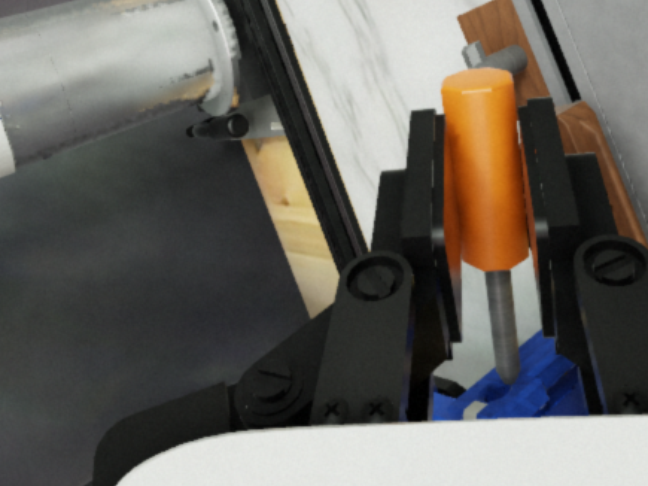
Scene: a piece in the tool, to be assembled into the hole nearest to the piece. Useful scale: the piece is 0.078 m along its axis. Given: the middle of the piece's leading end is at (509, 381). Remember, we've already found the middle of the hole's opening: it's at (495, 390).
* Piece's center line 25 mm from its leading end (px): (499, 293)
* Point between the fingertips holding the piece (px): (486, 157)
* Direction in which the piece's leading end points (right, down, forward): [0.14, 0.94, 0.30]
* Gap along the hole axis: 2.9 mm
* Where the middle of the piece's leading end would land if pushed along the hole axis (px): (514, 392)

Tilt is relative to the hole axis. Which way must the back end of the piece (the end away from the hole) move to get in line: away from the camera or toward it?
Away from the camera

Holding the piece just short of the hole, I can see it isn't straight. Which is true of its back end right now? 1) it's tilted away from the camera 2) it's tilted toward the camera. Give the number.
2

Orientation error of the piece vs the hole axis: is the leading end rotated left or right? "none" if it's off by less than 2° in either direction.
Left

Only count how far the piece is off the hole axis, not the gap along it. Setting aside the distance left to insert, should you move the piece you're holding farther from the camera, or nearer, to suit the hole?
Farther
